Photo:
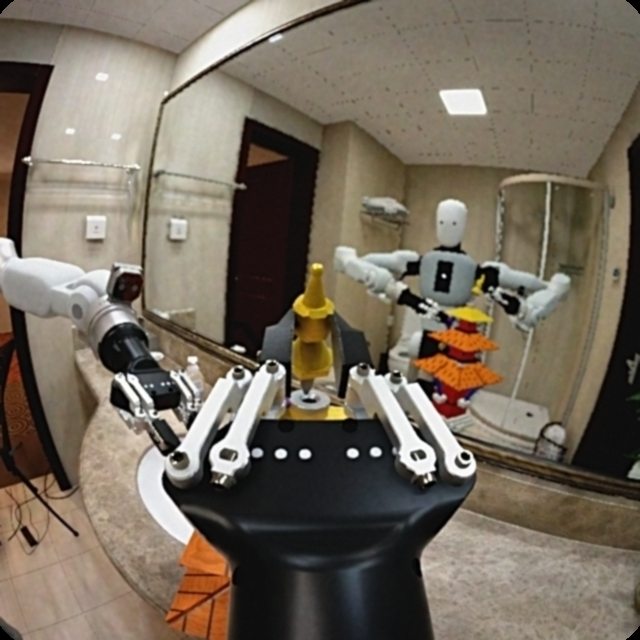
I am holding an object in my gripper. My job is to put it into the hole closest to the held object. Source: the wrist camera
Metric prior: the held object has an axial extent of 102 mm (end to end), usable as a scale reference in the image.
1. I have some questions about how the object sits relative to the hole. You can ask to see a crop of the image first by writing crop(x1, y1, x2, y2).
crop(280, 340, 380, 440)
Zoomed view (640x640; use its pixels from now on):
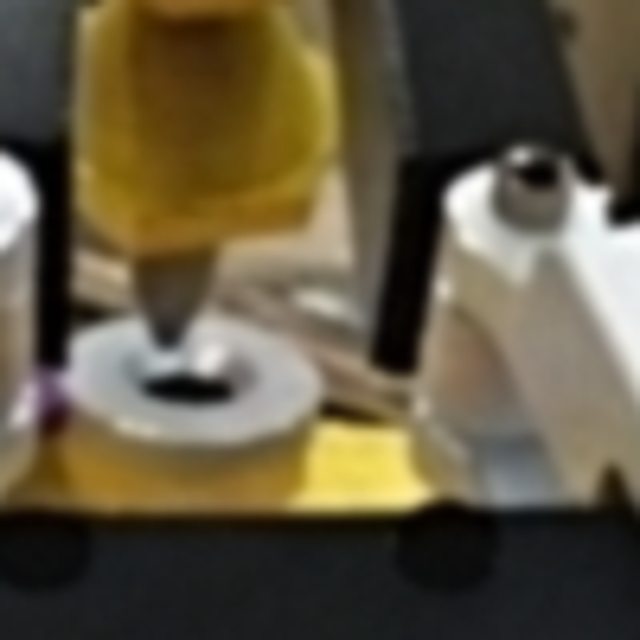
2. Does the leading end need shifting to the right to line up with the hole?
Yes
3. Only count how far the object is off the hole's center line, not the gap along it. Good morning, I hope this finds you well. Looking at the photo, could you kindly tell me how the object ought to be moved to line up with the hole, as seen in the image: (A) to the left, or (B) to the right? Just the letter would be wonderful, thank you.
B
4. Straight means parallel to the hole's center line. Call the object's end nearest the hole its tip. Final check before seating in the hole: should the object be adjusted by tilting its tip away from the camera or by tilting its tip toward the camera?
It should be adjusted by tilting its tip 24° toward the camera.
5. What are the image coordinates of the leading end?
[166, 340]
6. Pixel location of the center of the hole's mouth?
[189, 373]
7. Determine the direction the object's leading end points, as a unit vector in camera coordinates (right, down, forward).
[-0.09, 0.79, 0.61]
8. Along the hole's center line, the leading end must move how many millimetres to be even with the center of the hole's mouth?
3.8 mm
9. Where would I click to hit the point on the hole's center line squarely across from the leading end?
[192, 343]
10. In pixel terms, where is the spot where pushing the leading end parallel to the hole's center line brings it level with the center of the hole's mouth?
[164, 370]
